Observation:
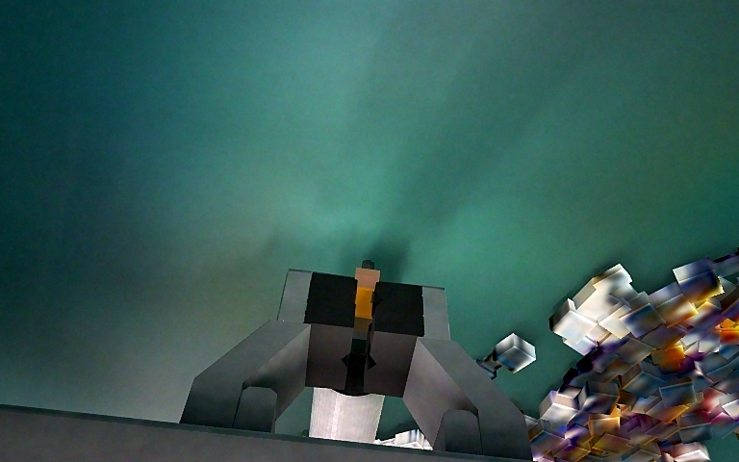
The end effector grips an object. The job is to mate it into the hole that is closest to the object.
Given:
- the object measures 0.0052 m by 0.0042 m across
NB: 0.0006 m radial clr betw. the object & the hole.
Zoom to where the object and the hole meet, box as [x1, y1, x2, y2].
[250, 220, 420, 390]
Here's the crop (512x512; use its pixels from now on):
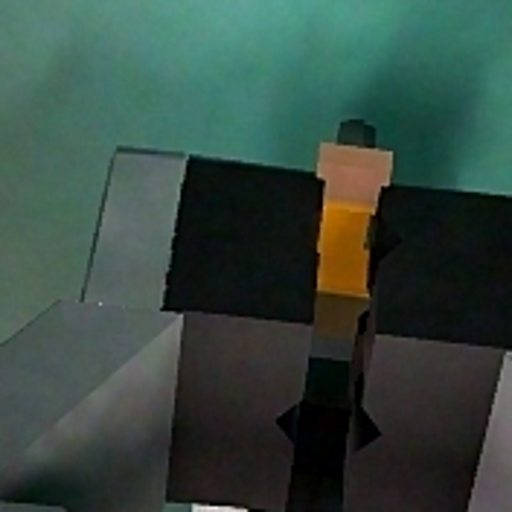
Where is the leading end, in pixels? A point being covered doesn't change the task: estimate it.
(326, 336)
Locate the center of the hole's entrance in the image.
(312, 439)
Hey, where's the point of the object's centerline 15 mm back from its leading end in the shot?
(351, 189)
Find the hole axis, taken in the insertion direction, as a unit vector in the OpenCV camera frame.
[-0.12, 0.76, 0.64]
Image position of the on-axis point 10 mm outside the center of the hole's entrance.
(327, 349)
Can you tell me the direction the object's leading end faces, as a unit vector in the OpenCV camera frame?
[-0.12, 0.76, 0.63]
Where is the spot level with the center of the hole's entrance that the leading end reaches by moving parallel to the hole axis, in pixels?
(317, 395)
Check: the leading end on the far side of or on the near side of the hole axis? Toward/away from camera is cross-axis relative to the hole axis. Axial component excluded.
far side
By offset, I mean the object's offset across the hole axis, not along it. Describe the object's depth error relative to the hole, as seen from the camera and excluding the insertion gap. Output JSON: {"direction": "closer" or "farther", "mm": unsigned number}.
{"direction": "farther", "mm": 4}
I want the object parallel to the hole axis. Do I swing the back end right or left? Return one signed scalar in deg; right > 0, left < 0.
0
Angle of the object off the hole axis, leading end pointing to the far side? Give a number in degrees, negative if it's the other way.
0
